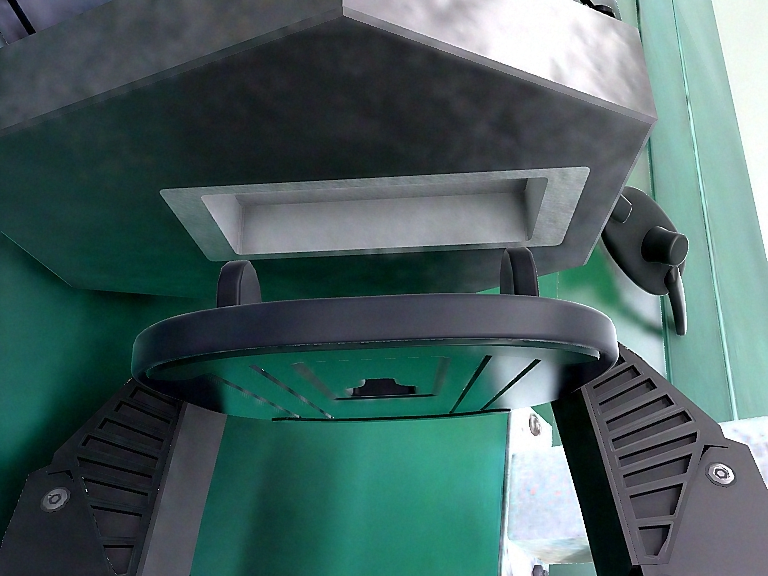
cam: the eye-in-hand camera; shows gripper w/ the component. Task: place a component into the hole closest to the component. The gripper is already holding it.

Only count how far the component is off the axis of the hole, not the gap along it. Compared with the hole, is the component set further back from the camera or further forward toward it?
Further back
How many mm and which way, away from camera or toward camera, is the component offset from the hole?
2.7 mm away from the camera.
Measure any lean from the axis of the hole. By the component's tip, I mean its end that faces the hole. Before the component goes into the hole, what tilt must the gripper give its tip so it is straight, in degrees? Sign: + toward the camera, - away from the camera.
-8°
